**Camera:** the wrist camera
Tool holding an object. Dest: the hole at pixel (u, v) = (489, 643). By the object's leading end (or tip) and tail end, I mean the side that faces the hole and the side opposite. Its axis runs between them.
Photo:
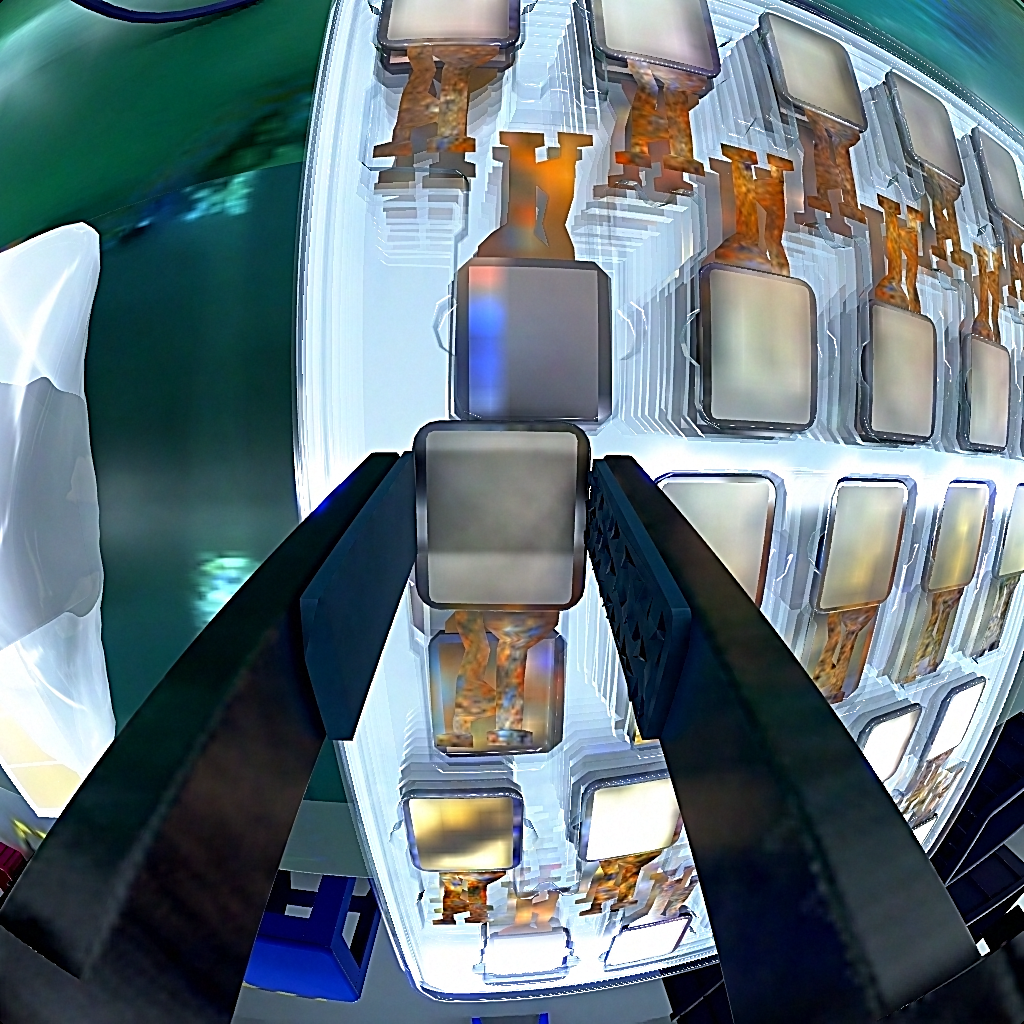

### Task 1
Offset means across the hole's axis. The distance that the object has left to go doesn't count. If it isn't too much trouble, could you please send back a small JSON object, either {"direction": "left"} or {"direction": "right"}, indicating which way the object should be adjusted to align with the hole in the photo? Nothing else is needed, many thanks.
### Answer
{"direction": "left"}
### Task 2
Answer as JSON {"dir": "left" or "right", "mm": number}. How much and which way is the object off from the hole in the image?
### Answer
{"dir": "right", "mm": 6}
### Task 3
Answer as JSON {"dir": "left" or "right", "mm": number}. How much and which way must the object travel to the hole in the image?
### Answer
{"dir": "left", "mm": 6}
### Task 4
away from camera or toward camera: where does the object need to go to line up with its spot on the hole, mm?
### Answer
away from camera, 29 mm
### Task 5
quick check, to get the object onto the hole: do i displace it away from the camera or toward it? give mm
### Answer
away from the camera, 29 mm
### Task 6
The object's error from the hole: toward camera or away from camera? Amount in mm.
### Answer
Toward camera, 29 mm.
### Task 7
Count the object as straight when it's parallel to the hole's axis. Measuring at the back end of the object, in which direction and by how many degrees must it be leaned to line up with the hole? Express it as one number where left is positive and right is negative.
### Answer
-4°
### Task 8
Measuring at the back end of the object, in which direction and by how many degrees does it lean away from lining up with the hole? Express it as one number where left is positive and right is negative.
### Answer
+4°
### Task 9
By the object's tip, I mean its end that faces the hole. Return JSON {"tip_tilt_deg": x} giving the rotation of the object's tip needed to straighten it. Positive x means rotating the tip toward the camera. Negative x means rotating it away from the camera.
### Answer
{"tip_tilt_deg": 2}
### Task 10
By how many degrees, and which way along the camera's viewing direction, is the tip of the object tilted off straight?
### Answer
2° away from the camera
